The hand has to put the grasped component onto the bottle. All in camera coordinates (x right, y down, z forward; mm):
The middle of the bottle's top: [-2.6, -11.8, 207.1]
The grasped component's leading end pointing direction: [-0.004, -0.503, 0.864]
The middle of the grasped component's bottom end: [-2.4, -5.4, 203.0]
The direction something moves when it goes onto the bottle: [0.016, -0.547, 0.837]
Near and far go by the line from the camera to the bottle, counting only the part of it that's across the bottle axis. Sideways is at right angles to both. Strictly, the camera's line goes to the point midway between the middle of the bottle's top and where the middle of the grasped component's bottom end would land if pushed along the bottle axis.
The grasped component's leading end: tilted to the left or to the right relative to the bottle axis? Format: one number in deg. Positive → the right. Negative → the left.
-1.0

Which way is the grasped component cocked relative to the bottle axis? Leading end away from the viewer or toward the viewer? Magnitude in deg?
3.0° away

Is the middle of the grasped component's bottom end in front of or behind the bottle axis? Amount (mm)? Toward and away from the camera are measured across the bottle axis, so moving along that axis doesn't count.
3.0 mm behind

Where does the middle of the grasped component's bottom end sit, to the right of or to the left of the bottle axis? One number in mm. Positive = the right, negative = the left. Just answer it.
0.5
